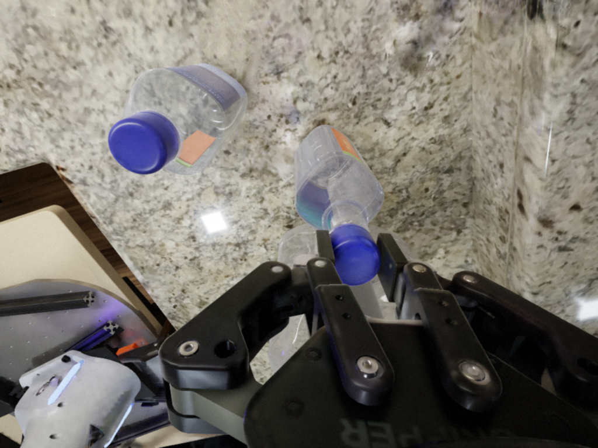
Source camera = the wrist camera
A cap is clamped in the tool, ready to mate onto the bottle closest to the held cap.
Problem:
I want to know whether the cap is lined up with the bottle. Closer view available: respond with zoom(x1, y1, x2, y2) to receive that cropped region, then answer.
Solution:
zoom(280, 190, 390, 300)
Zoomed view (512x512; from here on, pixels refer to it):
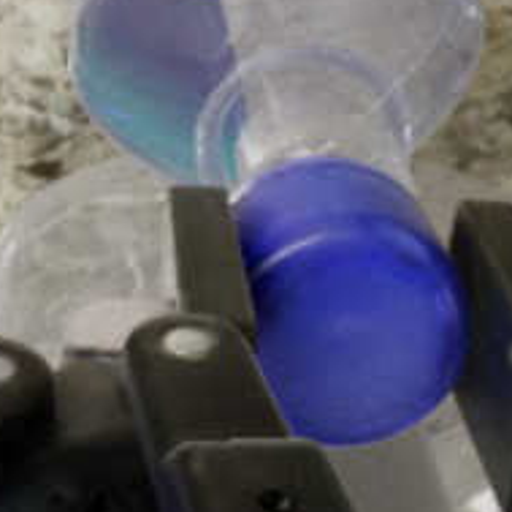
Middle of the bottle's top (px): (325,210)
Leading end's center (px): (317,265)
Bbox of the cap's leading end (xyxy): [201, 154, 434, 371]
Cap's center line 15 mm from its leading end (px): (335,313)
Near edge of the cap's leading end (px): (284,159)
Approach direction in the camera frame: [-0.02, -0.50, 0.86]
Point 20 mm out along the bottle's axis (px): (351,296)

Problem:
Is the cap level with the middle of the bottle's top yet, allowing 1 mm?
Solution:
No
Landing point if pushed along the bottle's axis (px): (303,217)
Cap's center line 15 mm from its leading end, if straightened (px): (337,336)

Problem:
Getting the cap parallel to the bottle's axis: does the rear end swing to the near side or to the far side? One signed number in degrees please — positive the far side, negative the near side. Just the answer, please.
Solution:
12

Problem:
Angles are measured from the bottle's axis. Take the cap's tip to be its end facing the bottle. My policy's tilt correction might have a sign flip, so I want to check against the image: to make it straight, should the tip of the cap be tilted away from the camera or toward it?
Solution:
The tip should be tilted toward the camera.

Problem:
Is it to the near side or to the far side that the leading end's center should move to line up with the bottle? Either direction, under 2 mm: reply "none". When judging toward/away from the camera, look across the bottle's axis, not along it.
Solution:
none
